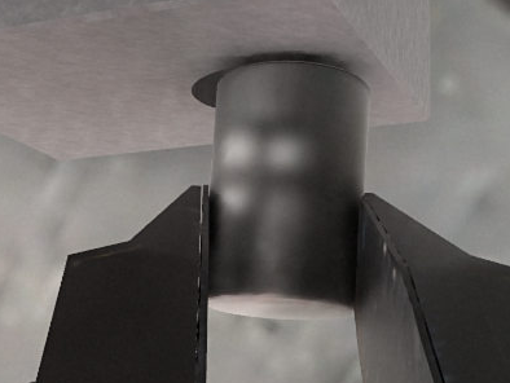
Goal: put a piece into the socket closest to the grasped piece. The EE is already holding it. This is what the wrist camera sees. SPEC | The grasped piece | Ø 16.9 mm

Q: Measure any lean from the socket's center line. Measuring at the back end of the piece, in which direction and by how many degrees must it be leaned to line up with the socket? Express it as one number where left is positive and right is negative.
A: -3.6°
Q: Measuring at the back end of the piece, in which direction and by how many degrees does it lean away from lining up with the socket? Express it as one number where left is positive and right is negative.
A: +3.6°
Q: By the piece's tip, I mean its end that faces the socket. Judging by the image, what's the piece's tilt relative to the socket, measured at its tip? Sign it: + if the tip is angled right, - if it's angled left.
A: 3.6°
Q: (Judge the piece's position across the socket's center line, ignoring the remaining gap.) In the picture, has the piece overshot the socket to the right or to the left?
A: It has overshot to the right.
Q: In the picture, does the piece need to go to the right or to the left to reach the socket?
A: It needs to go to the left.
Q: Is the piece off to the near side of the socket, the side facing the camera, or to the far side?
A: near
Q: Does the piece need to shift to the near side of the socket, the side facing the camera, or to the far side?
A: far
